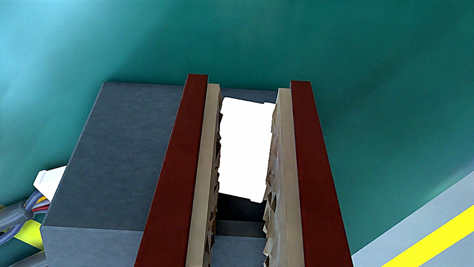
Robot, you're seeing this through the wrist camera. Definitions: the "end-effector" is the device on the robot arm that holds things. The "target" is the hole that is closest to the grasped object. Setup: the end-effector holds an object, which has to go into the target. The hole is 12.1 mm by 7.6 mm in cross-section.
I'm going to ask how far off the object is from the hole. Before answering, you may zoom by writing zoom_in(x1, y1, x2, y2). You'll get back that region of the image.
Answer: zoom_in(130, 47, 350, 267)
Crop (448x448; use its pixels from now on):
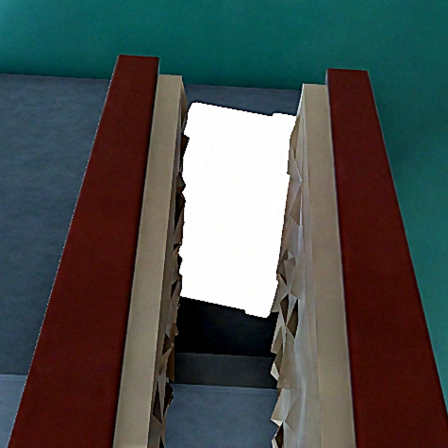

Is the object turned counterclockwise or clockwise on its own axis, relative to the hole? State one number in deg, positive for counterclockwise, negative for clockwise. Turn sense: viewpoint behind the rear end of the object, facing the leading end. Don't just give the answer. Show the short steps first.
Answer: Across its leading end, its midline runs from [176, 280] to [273, 301]
Matched to the hole, that would run from [175, 287] to [274, 294]
So it's rolled about 11° clockwise
Answer: -11

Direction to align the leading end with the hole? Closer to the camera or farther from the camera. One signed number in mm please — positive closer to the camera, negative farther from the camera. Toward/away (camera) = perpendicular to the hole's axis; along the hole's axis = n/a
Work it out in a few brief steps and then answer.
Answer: Leading end at [224, 290], hole at [217, 324]
Gap along the axis ≈ 0.3 mm
Pushed straight in, it lands at [224, 293]
Its miss has a component of 31.6 px farther from the camera
Scale that way ≈ 7.27 px/mm
Offset = 31.6 / 7.27 = 4.3 mm
Answer: +4.3

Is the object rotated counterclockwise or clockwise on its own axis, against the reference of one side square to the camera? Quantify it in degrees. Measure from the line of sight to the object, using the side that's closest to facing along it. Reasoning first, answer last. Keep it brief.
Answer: Across its leading end, its midline runs from [176, 280] to [273, 301]
Square to the camera, that would run from [175, 286] to [274, 295]
So it's rolled about 9° clockwise
Answer: Clockwise, 9 deg

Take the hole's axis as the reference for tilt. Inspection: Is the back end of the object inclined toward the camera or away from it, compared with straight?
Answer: The back end is inclined 4° toward the camera.

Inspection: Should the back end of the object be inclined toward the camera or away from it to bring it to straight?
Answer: The back end should be inclined 4° away from the camera.

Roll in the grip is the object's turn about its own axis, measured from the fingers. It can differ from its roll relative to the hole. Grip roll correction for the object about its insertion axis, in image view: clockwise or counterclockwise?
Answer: counterclockwise

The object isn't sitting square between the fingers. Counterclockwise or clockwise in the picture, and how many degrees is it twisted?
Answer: Clockwise, 11°
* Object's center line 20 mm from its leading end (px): [239, 127]
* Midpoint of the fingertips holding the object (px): [234, 175]
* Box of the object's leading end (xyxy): [170, 263, 278, 320]
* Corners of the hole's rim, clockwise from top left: [155, 293], [282, 300], [283, 358], [149, 350]
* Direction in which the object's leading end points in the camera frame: [-0.06, 0.76, 0.65]
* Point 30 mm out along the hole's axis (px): [236, 41]
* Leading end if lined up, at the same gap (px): [218, 322]
